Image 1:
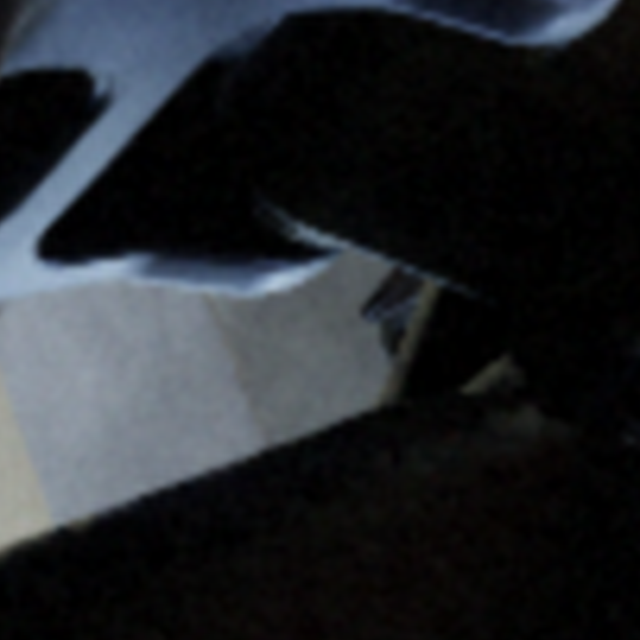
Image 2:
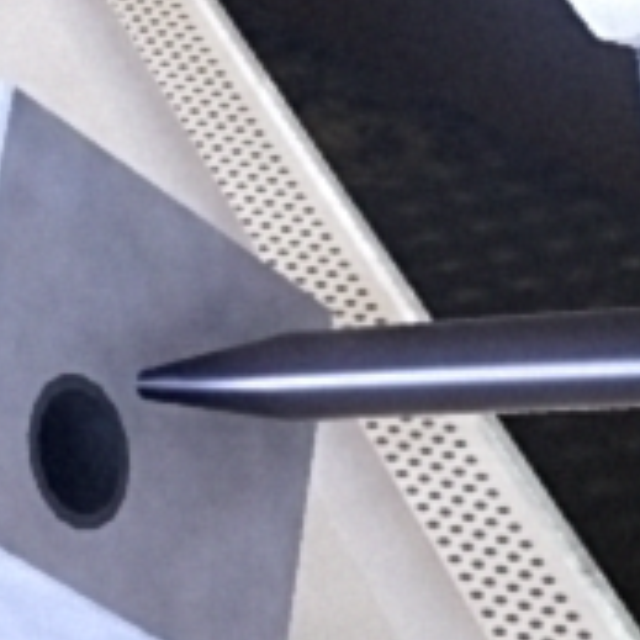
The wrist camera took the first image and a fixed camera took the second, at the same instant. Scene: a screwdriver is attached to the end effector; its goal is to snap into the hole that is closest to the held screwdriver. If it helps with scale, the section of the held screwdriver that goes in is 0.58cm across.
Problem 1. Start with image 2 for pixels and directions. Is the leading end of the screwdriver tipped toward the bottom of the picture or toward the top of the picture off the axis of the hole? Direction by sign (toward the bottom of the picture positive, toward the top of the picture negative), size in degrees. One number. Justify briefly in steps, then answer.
Leading end at (145, 385)
30 mm back along its center line: (542, 363)
If it were straight, that would be at (539, 319)
The difference has a component of 43.5 px toward the bottom of the picture
At about 16.82 px/mm, that's 43.5 / 16.82 = 2.6 mm
Its rear end leans asin(2.6 / 30) = 5° that way, so its leading end points toward the top of the picture
Final answer: -5
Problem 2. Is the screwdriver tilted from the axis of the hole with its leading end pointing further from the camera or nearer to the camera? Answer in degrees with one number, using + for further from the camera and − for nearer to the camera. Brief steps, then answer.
If it were straight, the screwdriver would be seen about 52° from end-on
It's seen about 52° from end-on
Its rear end leans 52 - 52 = 0°
Final answer: 0
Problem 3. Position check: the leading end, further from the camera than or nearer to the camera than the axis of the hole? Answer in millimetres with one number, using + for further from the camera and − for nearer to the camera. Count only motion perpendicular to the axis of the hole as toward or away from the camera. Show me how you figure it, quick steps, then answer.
Image 2: leading end at (145, 385), hole at (79, 451)
Image 1: leading end at (370, 314), hole at (425, 344)
Let g be the gap along the axis, d the offset away from image 2's camera, and s the offset downward in image 2
s ≈ -3.6 mm
In image 2 it looks 5.0 mm out along the axis: 0.78 g + 0.63 d + 0.01 s = 5.0
In image 1 it looks -5.3 mm across the axis (down is positive): -0.98 d - 0.2 s = -5.3
Solving: g = 1.5 mm, d = 6.1 mm
Final answer: 6.1
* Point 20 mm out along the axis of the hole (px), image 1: (552, 243)
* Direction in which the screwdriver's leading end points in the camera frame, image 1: [-0.61, 0.61, 0.51]
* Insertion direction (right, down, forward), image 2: [-0.70, 0.18, 0.69]
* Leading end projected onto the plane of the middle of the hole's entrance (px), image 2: (128, 387)
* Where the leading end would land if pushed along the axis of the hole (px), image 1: (362, 321)
